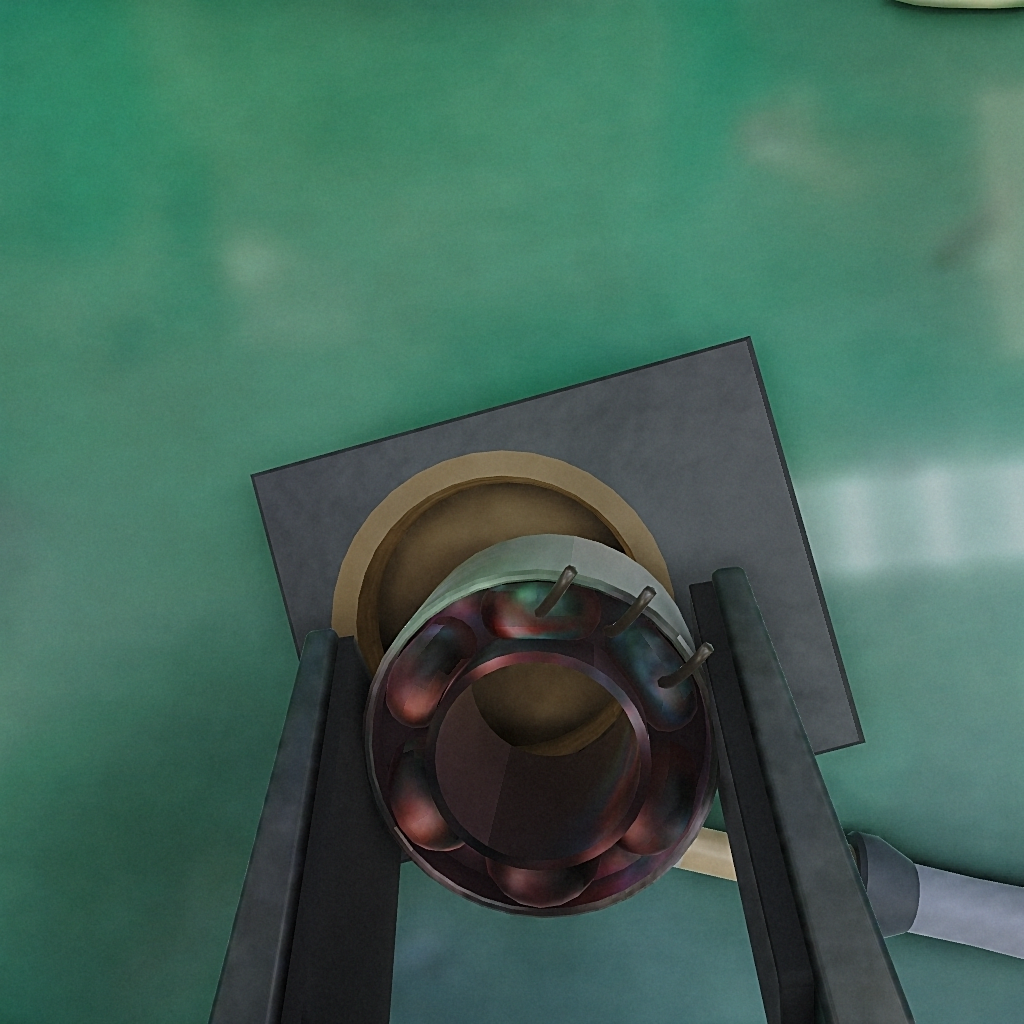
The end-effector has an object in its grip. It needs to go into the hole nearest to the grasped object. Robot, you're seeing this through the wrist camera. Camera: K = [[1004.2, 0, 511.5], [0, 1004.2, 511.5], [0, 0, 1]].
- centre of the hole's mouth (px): (502, 623)
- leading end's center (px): (550, 676)
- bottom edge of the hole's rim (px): (502, 771)
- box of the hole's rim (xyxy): [357, 476, 649, 770]
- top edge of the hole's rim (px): (502, 475)
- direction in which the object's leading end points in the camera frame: [0.08, -0.12, 0.99]
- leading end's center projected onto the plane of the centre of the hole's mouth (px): (551, 667)
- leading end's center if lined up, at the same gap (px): (498, 628)
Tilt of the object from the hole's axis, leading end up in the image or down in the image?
up
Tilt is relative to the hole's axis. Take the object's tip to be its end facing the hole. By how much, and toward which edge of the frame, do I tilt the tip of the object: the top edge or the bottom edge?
8° toward the bottom edge
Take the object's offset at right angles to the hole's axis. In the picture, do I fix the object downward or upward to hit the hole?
Fix it upward in the picture.
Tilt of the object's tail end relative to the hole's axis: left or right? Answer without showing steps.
left
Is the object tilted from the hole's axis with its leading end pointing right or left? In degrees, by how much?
right, 2 degrees
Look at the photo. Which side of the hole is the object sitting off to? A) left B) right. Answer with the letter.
B
